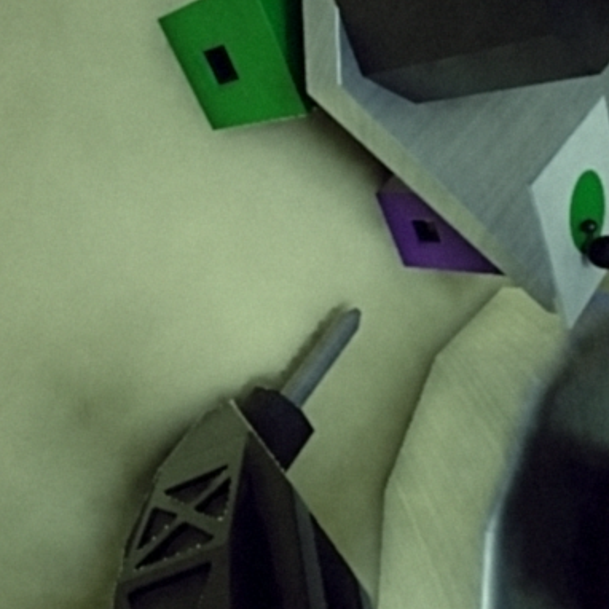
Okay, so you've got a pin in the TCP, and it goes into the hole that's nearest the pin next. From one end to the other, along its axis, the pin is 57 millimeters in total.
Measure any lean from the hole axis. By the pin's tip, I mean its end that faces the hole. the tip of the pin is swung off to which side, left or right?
left
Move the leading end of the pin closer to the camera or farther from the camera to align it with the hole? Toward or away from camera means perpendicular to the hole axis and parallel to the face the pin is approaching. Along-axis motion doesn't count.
Closer
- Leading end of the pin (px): [358, 310]
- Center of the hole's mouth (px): [425, 232]
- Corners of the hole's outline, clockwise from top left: [409, 221], [432, 221], [441, 243], [417, 243]
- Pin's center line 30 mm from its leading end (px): [280, 414]
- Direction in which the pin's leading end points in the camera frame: [0.61, -0.64, 0.47]
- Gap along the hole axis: 25.4 mm
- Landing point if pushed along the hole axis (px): [418, 242]
